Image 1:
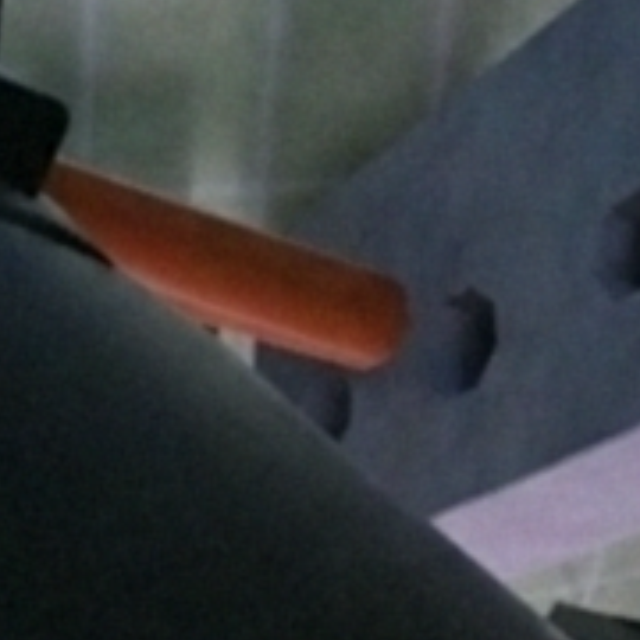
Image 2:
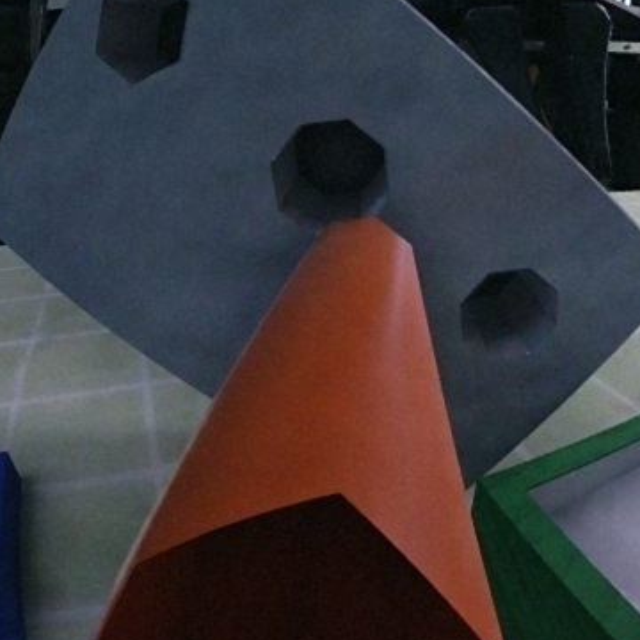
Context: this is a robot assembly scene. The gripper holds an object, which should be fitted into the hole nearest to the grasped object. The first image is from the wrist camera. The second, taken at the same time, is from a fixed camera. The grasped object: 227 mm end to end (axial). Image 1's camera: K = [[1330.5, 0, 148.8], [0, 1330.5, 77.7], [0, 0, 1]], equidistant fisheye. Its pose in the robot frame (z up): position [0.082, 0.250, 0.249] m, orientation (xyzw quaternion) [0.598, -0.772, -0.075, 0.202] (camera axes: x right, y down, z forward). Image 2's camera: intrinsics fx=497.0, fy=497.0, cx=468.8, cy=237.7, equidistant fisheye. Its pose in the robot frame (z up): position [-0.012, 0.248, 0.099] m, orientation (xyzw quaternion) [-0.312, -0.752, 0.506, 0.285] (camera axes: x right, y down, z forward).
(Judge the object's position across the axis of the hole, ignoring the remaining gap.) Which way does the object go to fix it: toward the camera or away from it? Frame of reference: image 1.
Toward the camera, 13 mm.
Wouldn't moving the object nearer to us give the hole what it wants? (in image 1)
Yes
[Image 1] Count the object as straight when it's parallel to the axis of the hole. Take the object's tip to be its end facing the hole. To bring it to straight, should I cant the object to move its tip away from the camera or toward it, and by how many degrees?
Tip toward the camera, 9°
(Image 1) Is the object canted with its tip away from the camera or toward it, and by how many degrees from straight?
Tip away from the camera, 9°
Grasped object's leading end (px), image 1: (375, 321)
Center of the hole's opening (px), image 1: (459, 344)
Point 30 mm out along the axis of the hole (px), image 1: (313, 297)
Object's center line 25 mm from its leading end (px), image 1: (265, 286)
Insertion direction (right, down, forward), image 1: [0.87, 0.34, 0.35]
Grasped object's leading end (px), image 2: (359, 272)
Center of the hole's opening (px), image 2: (330, 179)
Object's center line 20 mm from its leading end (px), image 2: (349, 322)
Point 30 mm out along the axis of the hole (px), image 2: (310, 249)
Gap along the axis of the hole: 9 mm
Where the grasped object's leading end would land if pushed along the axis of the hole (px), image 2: (360, 249)
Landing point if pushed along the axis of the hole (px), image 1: (418, 334)
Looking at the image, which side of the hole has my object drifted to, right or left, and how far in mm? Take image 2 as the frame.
Right, 6 mm
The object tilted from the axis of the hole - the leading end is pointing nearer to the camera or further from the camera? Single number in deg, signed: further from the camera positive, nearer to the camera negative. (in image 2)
8
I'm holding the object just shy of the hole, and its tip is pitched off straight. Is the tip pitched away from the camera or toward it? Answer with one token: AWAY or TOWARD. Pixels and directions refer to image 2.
AWAY
